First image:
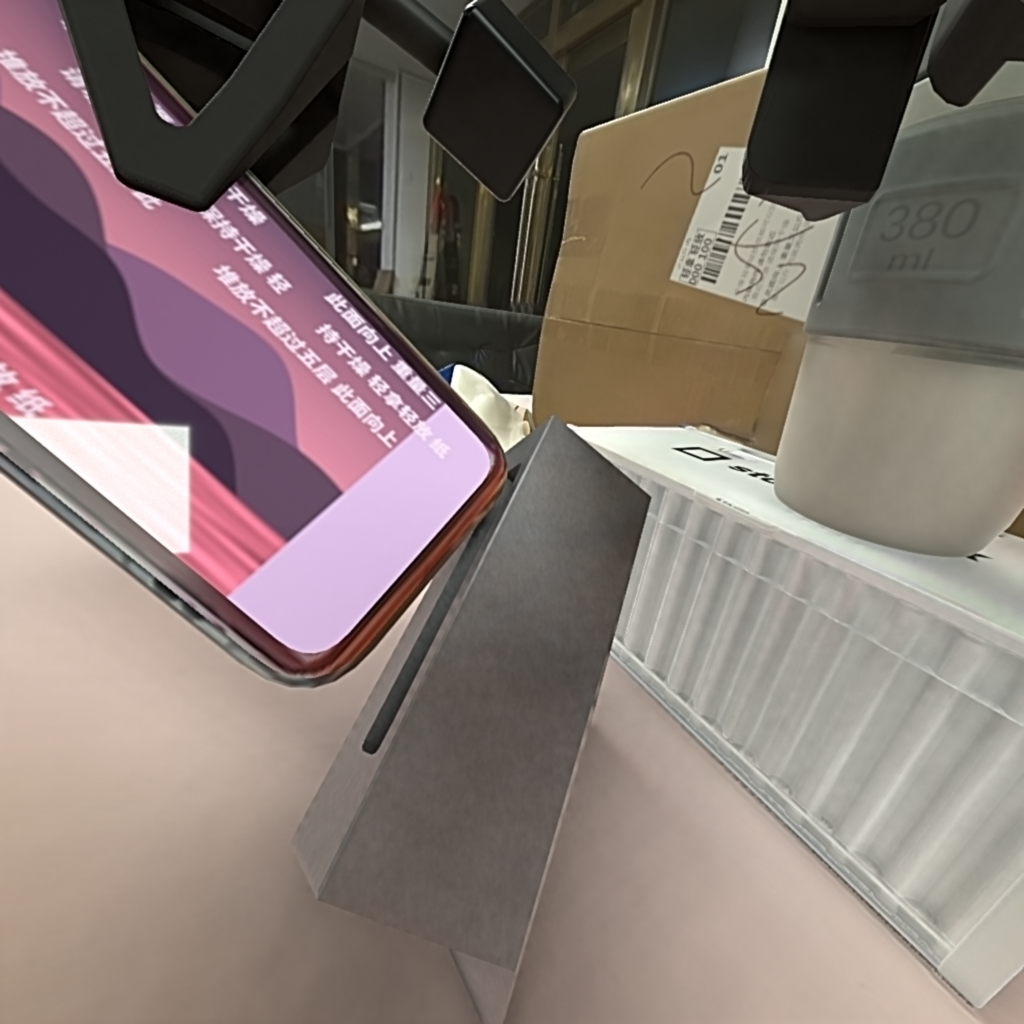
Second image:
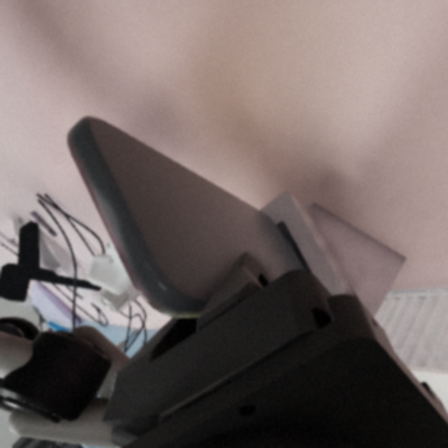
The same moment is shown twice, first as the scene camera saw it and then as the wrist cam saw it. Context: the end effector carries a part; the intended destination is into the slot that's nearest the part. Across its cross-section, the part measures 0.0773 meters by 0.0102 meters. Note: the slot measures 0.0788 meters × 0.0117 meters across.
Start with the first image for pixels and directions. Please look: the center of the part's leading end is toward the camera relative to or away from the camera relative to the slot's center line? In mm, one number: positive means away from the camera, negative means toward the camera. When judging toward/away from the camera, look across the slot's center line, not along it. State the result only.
-3
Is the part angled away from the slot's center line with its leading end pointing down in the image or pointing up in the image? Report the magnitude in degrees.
down, 10°
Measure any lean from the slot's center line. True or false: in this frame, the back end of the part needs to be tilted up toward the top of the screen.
False
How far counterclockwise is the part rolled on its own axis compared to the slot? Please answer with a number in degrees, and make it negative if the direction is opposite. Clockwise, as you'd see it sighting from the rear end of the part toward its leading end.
-1
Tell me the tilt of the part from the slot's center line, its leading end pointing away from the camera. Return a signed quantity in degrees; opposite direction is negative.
-3
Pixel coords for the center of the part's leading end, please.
(435, 571)
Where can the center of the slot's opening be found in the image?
(453, 584)
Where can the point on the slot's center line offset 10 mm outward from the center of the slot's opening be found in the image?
(419, 562)
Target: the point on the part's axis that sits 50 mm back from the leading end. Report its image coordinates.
(267, 412)
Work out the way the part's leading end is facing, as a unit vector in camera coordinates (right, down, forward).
[0.68, 0.70, 0.20]
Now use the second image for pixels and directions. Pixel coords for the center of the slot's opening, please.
(298, 264)
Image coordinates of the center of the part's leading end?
(291, 263)
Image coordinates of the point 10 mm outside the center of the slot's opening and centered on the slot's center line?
(293, 260)
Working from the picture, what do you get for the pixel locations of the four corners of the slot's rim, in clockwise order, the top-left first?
(271, 228), (283, 219), (329, 304), (316, 313)
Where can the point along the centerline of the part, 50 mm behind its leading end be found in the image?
(263, 254)
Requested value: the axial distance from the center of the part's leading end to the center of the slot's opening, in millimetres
6 mm
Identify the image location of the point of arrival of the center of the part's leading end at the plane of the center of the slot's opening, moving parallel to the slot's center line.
(295, 265)
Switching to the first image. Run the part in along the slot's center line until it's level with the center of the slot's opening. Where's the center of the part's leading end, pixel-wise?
(456, 585)
